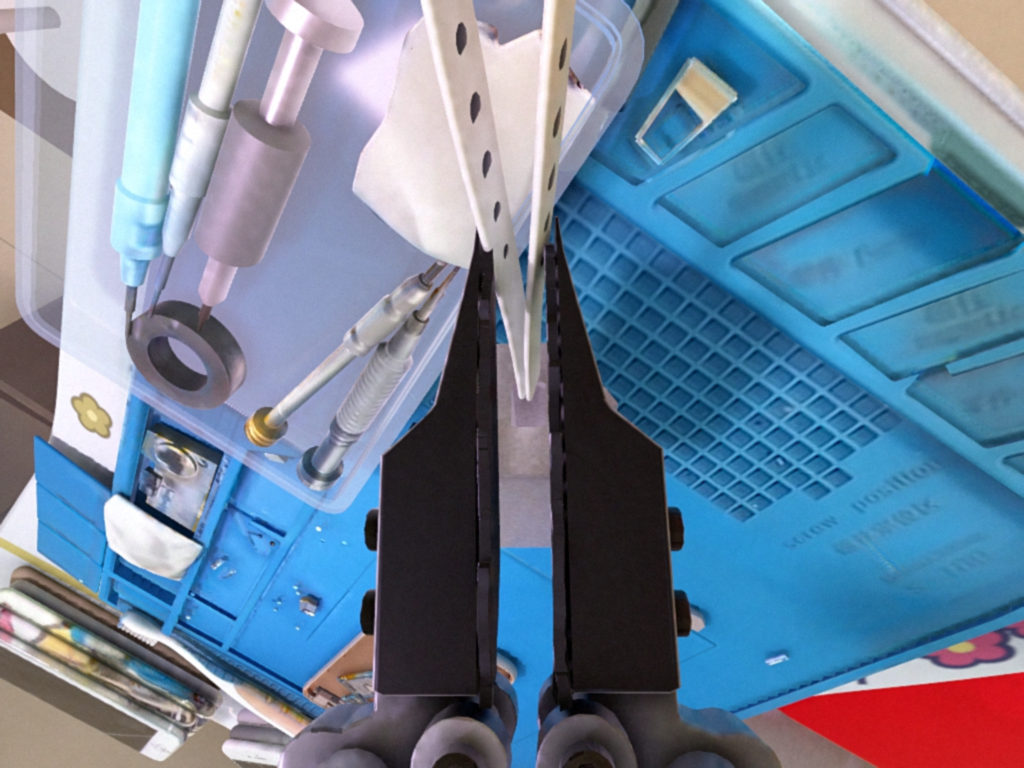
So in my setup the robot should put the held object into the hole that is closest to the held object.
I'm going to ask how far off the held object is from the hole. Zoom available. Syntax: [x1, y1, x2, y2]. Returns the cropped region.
[400, 290, 610, 500]
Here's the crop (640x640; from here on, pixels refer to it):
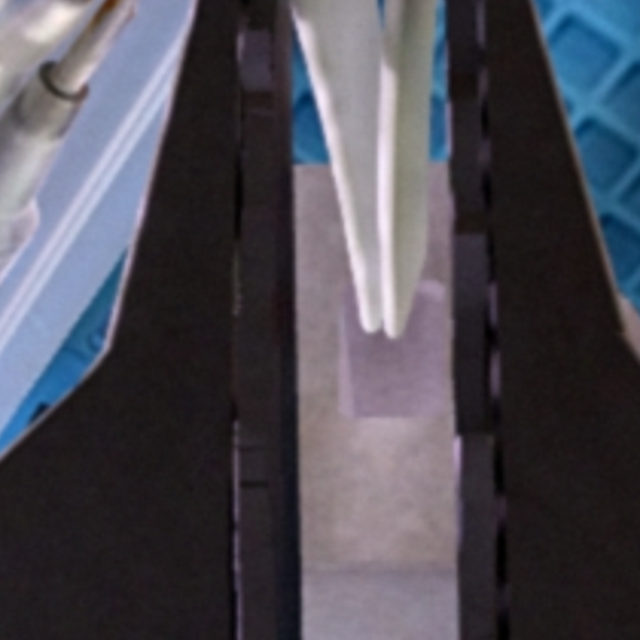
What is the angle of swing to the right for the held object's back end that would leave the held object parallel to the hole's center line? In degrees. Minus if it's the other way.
0
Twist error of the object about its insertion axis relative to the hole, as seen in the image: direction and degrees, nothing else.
clockwise 15°
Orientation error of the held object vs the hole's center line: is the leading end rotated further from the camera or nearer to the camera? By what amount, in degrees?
4° further
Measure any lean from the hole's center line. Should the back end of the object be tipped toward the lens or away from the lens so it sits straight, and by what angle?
Away from the lens, 4°
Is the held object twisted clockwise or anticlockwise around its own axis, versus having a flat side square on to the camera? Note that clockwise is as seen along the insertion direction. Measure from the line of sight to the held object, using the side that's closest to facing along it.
clockwise
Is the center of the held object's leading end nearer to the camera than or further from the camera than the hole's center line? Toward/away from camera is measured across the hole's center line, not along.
further
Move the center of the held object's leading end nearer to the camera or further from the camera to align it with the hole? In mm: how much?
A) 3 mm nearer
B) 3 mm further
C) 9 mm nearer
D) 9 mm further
A
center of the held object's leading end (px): [394, 288]
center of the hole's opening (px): [392, 347]
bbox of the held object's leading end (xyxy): [359, 238, 428, 339]
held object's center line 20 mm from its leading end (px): [384, 131]
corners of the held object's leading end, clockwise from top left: [388, 238], [428, 246], [401, 339], [359, 330]
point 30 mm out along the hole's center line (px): [373, 76]
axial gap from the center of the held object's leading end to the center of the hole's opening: 3 mm
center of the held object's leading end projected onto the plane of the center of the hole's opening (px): [396, 308]
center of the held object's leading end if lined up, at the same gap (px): [391, 327]
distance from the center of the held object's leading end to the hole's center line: 3 mm
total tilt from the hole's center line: 4°
